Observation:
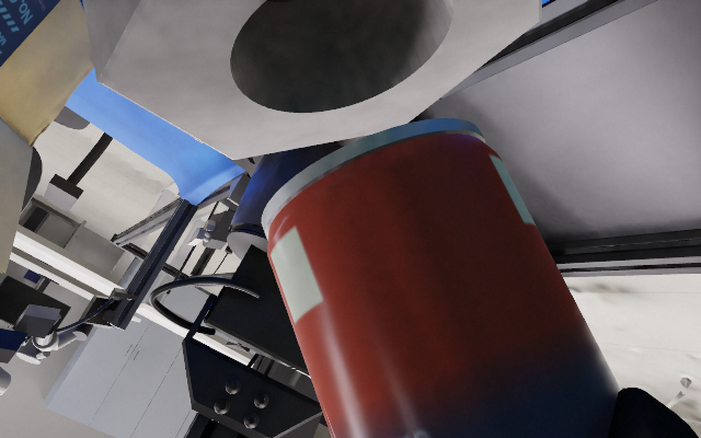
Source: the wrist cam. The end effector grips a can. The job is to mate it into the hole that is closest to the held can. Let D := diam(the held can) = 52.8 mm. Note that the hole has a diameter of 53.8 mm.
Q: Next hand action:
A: Tilt the can's rear end 5° left, pivoting on its leading end. Move the can 0.39 cm right and 0.05 cm to the near side. Then slide it straight in.
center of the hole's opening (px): (344, 49)
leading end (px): (373, 186)
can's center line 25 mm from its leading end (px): (419, 293)
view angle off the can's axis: 70°
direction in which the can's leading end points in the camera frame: [-0.36, -0.88, 0.30]
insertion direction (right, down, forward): [-0.29, -0.91, 0.30]
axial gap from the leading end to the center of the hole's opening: 3.46 cm
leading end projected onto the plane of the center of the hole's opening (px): (329, 55)
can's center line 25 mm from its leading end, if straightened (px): (409, 296)
